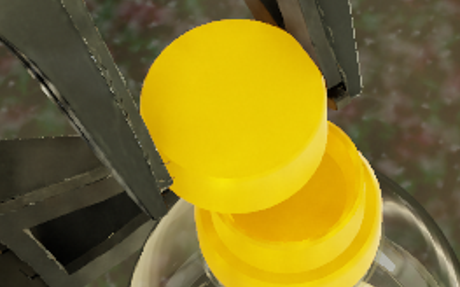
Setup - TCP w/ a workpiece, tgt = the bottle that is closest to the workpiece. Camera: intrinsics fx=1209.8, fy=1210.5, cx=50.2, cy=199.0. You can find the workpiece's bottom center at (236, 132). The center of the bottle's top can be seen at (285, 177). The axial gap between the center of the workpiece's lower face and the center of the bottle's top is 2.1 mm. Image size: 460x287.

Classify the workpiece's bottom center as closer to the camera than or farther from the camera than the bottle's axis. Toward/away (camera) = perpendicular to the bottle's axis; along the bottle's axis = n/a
farther
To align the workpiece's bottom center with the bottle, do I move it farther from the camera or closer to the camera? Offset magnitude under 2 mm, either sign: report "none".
closer
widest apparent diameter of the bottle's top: 157 px
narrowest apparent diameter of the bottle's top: 141 px
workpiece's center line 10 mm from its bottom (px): (232, 103)
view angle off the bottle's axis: 24°
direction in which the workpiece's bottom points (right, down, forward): [0.20, 0.39, 0.90]
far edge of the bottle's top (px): (277, 108)
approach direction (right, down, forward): [0.20, 0.38, 0.90]
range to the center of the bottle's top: 19.9 cm
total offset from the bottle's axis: 10.7 mm
